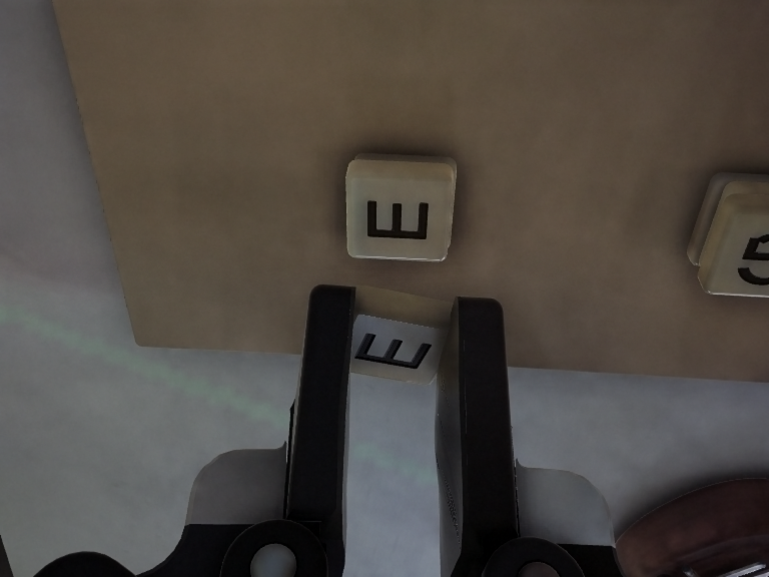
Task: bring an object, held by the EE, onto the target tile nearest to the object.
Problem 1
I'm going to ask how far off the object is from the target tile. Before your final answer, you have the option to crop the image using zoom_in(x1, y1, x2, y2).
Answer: zoom_in(240, 100, 600, 460)
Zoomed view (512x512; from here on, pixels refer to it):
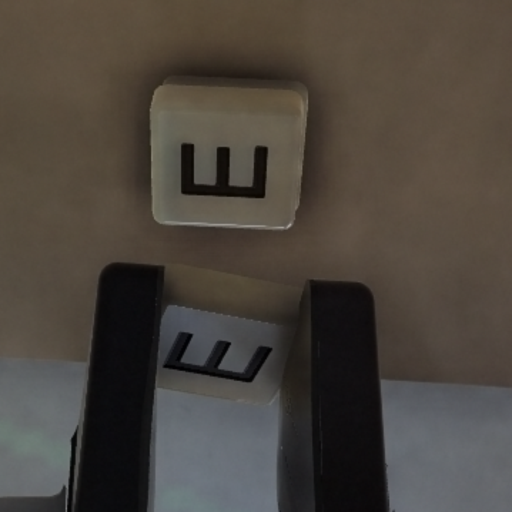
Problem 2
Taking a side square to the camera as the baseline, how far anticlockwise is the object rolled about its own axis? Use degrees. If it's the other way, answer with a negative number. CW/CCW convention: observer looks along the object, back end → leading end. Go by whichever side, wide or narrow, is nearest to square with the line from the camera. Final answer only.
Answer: -16
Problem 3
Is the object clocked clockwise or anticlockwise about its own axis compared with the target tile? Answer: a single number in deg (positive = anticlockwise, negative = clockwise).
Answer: -16
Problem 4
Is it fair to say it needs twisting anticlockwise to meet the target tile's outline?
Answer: Yes
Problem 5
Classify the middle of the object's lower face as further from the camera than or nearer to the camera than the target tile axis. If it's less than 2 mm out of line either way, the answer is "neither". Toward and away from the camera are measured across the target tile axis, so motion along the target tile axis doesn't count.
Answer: Further
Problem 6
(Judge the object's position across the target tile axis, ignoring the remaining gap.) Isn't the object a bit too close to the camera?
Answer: No
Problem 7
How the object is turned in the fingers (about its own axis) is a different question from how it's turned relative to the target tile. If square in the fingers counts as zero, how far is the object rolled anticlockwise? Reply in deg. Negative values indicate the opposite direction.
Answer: -12
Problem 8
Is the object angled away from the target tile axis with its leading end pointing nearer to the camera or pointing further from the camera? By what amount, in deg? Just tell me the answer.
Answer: 14° nearer
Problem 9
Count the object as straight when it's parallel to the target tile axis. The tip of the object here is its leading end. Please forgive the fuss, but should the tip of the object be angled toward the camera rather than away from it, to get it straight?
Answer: No
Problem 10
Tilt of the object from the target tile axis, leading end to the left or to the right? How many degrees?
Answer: 3° left
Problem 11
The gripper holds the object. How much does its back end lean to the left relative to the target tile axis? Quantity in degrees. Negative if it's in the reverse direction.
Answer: -3
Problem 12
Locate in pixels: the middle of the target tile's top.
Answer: (224, 171)
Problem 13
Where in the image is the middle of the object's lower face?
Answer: (220, 322)
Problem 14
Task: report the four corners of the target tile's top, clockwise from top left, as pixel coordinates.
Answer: (148, 101), (304, 109), (294, 234), (151, 227)
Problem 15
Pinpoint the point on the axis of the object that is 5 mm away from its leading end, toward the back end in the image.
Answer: (220, 357)
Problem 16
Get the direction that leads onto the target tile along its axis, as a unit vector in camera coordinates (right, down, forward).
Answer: [0.07, -0.62, 0.78]
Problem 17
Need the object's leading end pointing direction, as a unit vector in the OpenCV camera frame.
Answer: [0.03, -0.79, 0.61]
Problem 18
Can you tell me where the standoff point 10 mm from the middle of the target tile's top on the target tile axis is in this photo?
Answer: (220, 216)
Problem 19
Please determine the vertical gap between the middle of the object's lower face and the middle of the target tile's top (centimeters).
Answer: 2.07
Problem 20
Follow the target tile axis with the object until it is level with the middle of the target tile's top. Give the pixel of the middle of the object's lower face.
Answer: (229, 220)
